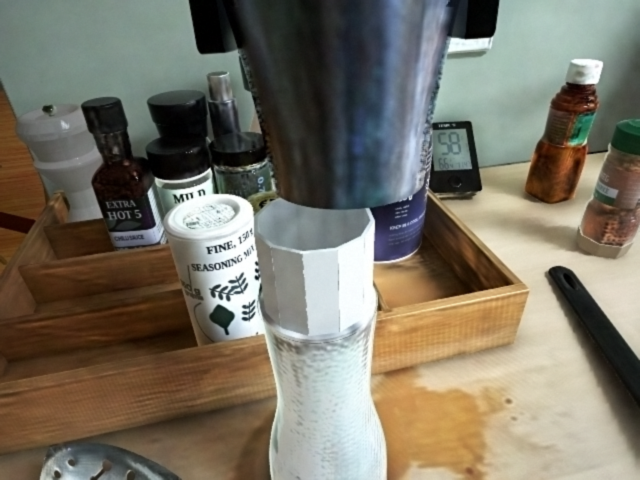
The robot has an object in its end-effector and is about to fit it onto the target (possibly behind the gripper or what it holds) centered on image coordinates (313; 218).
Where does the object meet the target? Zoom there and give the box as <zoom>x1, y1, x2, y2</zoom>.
<zoom>230, 0, 600, 370</zoom>
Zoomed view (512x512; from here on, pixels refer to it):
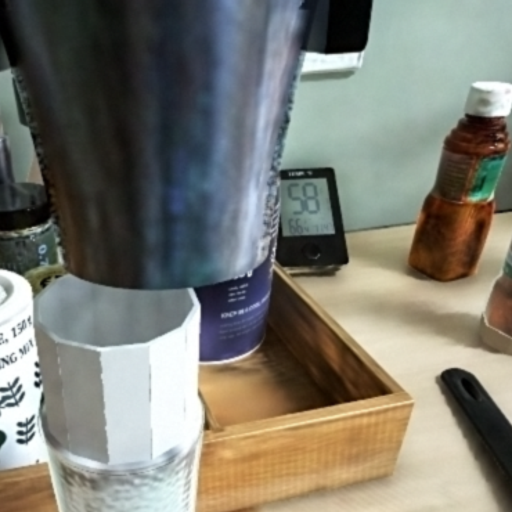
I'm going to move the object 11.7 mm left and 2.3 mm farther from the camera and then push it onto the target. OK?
Not yet. Swing the object's tail end 6° closer to the camera, pivoting on its lower end. Then make that move, and slide it straight on.
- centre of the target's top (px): (115, 302)
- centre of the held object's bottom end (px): (162, 250)
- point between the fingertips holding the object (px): (157, 91)
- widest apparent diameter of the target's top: 167 px
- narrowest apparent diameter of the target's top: 86 px
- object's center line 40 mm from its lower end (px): (156, 58)
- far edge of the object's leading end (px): (158, 220)
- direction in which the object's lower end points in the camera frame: [0.06, 0.89, 0.46]
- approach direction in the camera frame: [0.04, 0.83, 0.55]
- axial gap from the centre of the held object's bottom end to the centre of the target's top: 14.9 mm
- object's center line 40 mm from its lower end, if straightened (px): (161, 61)
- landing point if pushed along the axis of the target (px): (162, 305)
